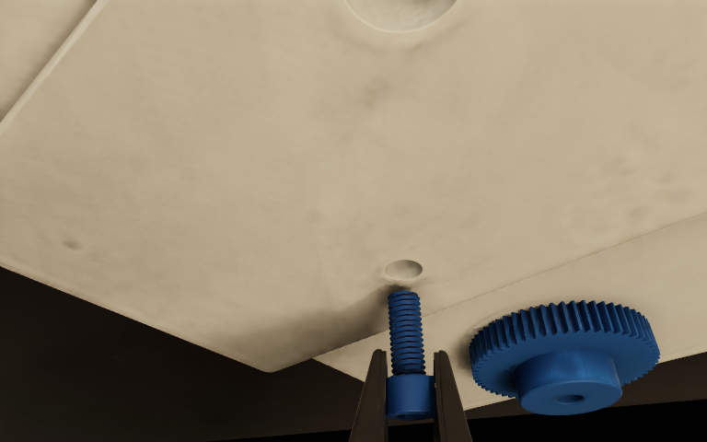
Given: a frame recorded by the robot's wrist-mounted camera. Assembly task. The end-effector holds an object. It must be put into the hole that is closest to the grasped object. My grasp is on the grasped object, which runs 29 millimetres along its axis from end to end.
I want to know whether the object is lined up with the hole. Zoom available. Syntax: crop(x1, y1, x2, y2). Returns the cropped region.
crop(310, 230, 520, 440)
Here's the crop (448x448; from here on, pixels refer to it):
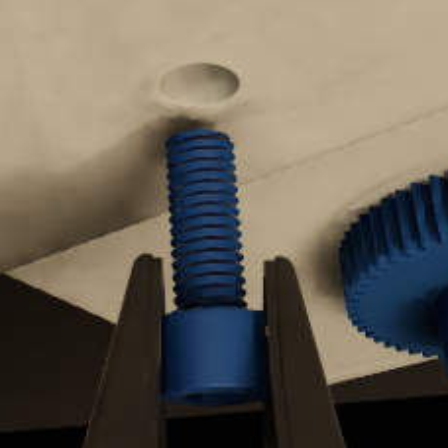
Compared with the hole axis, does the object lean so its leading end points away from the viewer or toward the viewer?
toward
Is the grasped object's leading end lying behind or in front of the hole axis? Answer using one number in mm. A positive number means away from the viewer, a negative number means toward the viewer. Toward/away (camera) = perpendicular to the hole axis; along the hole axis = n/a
7.1
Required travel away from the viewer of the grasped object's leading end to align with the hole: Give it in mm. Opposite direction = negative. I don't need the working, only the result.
-7.1
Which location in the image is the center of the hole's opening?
[199, 86]
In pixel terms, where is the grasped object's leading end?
[199, 141]
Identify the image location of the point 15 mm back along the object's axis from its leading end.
[208, 269]
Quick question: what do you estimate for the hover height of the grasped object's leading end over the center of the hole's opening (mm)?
3.2
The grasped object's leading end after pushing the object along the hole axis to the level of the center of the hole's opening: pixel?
[198, 118]
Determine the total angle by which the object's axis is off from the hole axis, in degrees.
10
